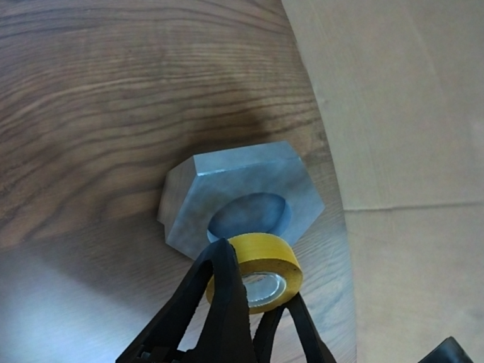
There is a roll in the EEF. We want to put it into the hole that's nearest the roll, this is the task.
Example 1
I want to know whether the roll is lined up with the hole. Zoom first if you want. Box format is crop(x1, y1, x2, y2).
crop(100, 100, 330, 330)
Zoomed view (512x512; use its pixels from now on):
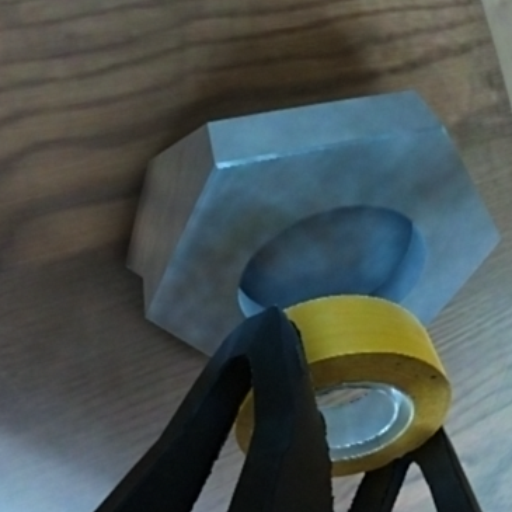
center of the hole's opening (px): (335, 280)
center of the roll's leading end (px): (332, 369)
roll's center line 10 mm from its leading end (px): (339, 397)
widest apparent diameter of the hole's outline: 195 px
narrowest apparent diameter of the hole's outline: 123 px
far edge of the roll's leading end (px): (352, 420)
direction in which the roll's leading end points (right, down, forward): [-0.16, -0.49, 0.86]
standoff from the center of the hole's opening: 29.9 mm
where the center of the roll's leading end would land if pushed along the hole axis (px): (304, 288)
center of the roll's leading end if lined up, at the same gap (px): (366, 359)
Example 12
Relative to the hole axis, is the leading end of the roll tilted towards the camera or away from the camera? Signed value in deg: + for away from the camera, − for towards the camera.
10
